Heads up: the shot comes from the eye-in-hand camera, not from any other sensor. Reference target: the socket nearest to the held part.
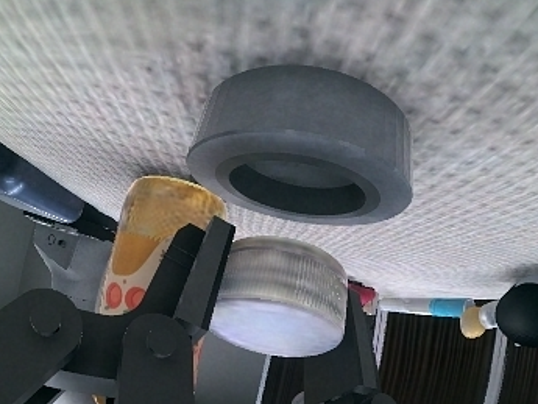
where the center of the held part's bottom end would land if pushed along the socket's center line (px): (295, 197)
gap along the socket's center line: 26.0 mm
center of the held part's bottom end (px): (279, 279)

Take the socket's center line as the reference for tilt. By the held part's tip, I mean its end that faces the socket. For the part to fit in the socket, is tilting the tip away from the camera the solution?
No
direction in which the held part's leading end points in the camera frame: [0.19, -0.69, 0.69]
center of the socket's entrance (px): (296, 193)
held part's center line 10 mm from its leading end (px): (274, 308)

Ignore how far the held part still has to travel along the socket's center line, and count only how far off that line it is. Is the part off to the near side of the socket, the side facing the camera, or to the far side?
far

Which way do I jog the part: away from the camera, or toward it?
toward
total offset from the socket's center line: 4.2 mm
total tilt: 29 deg
